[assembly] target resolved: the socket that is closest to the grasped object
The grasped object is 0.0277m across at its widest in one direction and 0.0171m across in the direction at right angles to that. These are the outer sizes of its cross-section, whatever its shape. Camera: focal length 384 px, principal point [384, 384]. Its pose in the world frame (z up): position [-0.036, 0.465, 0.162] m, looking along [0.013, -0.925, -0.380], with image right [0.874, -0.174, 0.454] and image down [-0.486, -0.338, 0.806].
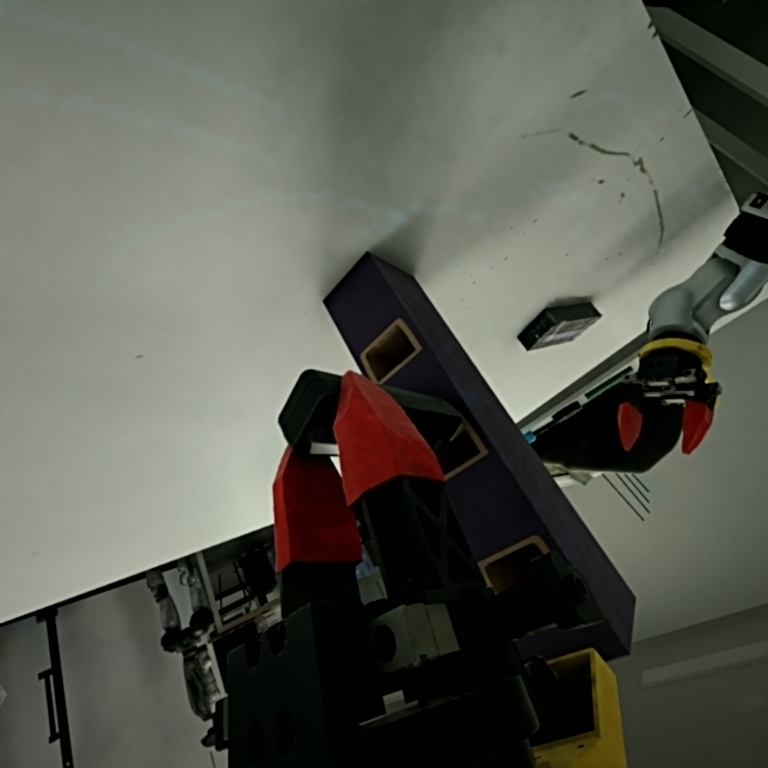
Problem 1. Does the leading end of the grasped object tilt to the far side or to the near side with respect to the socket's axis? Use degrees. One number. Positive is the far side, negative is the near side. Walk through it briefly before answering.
Leading end at [440, 428]
50 mm back along its center line: [373, 419]
If it were straight, that would be at [384, 432]
The difference has a component of 10.8 px to the far side
At about 1.97 px/mm, that's 10.8 / 1.97 = 5.5 mm
Its tail end leans asin(5.5 / 50) = 6° that way, so its leading end points to the near side
So: -6
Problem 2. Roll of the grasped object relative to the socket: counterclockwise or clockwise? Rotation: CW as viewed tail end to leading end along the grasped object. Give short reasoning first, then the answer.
Across its leading end, its midline runs from [428, 447] to [454, 408]
Matched to the socket, that would run from [424, 440] to [458, 414]
So it's rolled about 19° counterclockwise
So: counterclockwise
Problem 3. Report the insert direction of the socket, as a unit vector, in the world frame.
[0.49, -0.87, 0.00]
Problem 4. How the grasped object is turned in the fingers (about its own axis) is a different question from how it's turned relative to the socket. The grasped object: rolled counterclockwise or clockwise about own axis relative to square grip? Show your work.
Across its leading end, its midline runs from [428, 447] to [454, 408]
Square in the fingers, that would run from [424, 441] to [458, 414]
So it's rolled about 18° counterclockwise
So: counterclockwise
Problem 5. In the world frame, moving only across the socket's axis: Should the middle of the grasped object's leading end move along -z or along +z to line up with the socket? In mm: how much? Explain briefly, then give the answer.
Move toward the bottom of the picture ≈ 11.6 mm, along [-0.37, -0.20, 0.91]
Move to the far side ≈ 1.1 mm, along [-0.79, -0.44, -0.42]
z: 11.6 × 0.91 + 1.1 × -0.42 = 10.1 mm
So: +z, 10.1 mm
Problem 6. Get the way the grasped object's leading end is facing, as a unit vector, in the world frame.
[0.52, -0.84, 0.16]
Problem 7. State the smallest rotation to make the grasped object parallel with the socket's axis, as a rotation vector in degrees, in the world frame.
[8, 4, -3]
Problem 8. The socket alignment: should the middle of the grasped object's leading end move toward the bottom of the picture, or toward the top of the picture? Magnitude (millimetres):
down, 11.6 mm
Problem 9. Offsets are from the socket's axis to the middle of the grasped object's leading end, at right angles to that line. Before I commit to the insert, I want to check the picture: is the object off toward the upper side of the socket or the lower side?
It's off toward the upper side in the picture.
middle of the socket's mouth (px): [446, 450]
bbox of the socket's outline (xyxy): [415, 417, 480, 482]
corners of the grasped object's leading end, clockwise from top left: [443, 399], [465, 418], [438, 457], [418, 436]
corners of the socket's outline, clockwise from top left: [415, 448], [458, 417], [480, 452], [434, 482]
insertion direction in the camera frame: [0.58, 0.06, 0.81]
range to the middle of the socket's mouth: 20.4 cm
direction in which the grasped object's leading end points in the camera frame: [0.67, 0.16, 0.72]
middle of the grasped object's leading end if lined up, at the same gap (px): [442, 451]
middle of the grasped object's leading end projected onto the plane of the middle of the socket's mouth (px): [444, 427]
